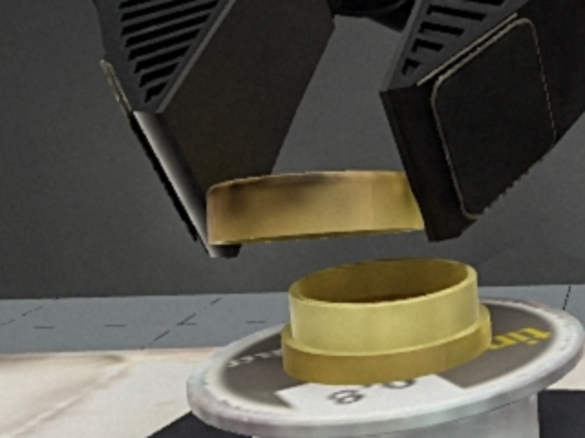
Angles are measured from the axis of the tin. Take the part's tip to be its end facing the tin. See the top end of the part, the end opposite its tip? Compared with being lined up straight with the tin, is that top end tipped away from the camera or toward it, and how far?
Away from the camera, 13 degrees.
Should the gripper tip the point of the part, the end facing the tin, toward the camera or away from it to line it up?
Away from it
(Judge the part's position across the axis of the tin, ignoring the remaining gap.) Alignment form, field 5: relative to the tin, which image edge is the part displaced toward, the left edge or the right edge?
Left edge
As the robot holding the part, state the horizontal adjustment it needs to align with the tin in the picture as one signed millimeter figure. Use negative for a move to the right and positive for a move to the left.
-8.4 mm
